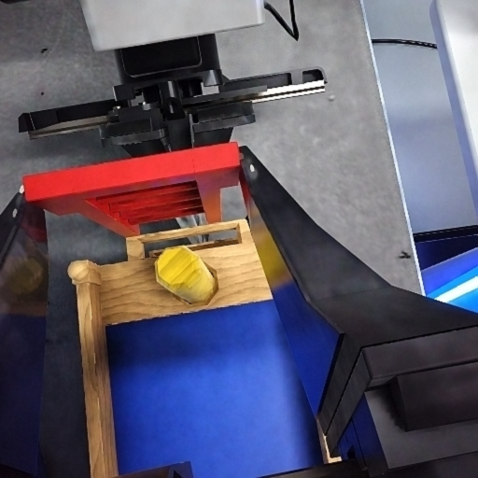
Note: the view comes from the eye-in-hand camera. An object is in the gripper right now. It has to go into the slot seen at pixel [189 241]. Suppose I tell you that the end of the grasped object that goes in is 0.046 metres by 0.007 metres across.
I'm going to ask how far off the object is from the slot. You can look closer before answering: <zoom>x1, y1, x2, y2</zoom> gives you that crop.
<zoom>80, 70, 330, 320</zoom>
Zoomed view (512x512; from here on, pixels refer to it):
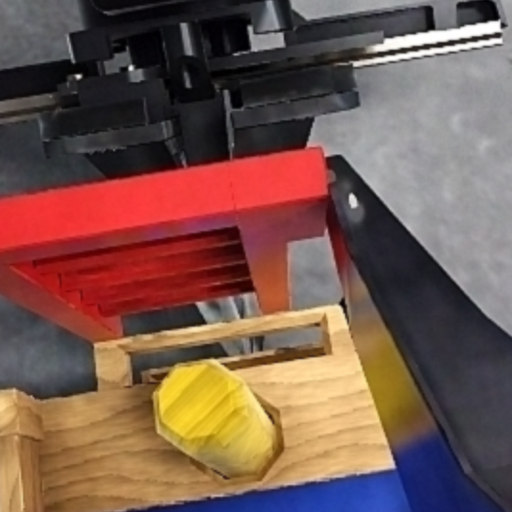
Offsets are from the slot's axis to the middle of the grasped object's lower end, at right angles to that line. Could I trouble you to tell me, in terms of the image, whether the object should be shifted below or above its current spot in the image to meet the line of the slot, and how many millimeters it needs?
Below, 7.9 mm
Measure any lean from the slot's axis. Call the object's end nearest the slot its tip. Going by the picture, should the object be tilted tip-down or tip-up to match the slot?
tip-down
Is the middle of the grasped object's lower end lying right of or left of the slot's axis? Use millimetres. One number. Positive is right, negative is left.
-7.0
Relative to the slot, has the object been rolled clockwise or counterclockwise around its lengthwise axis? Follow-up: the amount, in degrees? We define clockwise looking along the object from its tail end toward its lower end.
1.2° counterclockwise
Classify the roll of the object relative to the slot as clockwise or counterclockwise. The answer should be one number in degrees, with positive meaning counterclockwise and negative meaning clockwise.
1.2
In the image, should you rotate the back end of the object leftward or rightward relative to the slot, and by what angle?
Leftward, 3.7°
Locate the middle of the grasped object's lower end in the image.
(192, 314)
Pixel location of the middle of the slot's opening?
(223, 350)
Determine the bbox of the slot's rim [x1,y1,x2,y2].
[118, 315, 327, 383]
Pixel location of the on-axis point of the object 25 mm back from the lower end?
(179, 298)
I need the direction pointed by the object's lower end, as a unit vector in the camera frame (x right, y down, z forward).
[-0.03, 0.11, 0.99]
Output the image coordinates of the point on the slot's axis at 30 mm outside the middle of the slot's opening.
(203, 320)
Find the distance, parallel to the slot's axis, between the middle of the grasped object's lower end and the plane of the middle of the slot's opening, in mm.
Can't tell exactly from nearly end-on: probably 0 to 12 mm. A look from the side would settle it.
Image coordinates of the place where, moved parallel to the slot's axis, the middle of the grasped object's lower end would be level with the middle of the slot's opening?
(195, 318)
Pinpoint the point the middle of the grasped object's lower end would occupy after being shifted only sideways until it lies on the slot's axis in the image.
(221, 347)
